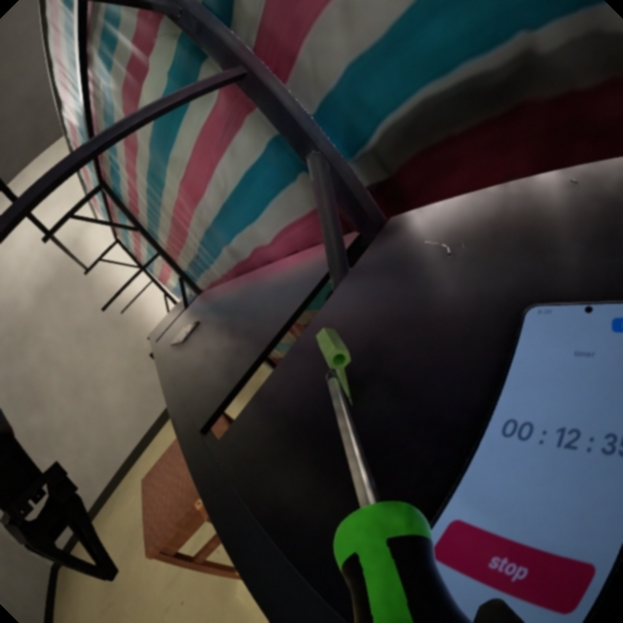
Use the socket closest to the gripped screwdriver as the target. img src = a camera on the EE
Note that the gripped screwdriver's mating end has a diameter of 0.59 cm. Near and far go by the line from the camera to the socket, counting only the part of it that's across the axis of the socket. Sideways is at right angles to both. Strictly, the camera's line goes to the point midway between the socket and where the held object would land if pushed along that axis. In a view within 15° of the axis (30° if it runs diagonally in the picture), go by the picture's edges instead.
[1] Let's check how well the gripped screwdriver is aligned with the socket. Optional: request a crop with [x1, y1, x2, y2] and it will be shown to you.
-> [290, 340, 390, 440]
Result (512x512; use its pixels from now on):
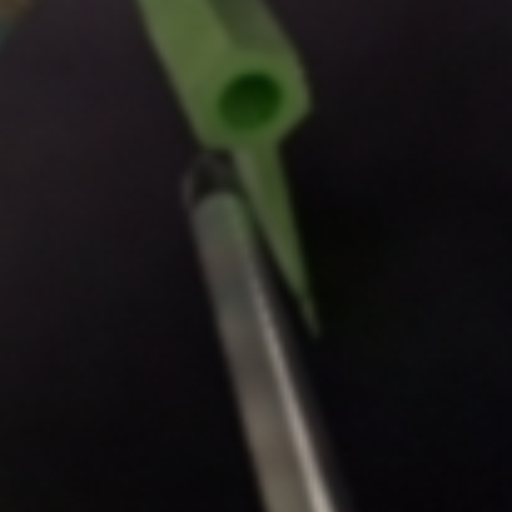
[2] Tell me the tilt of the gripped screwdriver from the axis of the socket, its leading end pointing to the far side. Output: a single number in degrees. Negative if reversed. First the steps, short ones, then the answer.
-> If it were straight, the gripped screwdriver would be seen about 35° from end-on
It's seen about 22° from end-on
Its back end leans 35 - 22 = 13° to the near side, so its leading end points to the far side
=> 13
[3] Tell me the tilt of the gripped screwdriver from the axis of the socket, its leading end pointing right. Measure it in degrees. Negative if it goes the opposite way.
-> 3
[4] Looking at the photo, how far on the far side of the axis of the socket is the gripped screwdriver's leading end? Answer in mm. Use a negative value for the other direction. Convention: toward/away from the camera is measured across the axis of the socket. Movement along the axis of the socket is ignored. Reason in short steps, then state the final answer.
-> Leading end at [203, 162], socket at [250, 101]
Gap along the axis ≈ 1.6 mm
Pushed straight in, it lands at [199, 154]
Its miss has a component of 23.8 px to the far side
Scale that way ≈ 7.43 px/mm
Offset = 23.8 / 7.43 = 3.2 mm
=> 3.2
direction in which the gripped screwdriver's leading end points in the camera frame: [-0.05, -0.17, 0.98]
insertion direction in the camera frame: [-0.19, -0.34, 0.92]
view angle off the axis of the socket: 34°
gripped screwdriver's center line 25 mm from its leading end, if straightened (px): [265, 293]
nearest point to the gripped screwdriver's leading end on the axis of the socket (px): [254, 108]
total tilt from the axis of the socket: 13°
